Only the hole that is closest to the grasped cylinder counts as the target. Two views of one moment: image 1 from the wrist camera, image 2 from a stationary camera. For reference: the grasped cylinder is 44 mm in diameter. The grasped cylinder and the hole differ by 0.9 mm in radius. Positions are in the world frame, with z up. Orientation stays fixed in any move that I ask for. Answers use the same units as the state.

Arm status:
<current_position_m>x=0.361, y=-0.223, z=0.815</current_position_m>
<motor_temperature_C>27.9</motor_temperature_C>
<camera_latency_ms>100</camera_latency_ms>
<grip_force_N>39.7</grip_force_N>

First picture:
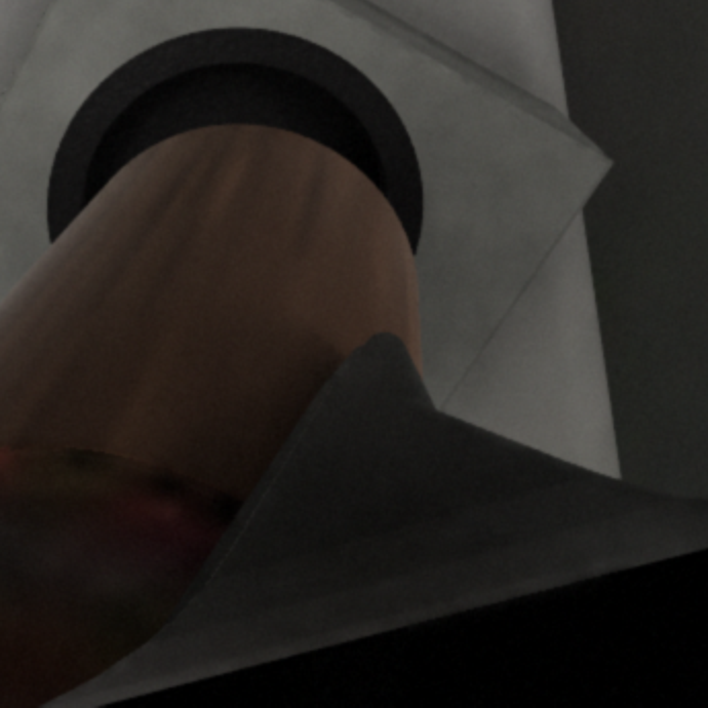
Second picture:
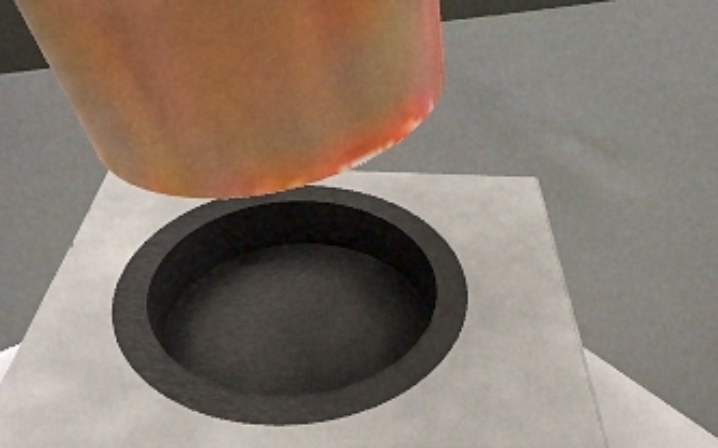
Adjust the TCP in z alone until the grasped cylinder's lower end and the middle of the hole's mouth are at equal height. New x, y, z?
x=0.361, y=-0.223, z=0.783
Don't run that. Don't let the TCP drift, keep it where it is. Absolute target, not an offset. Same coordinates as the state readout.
x=0.361, y=-0.223, z=0.815
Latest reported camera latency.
100 ms
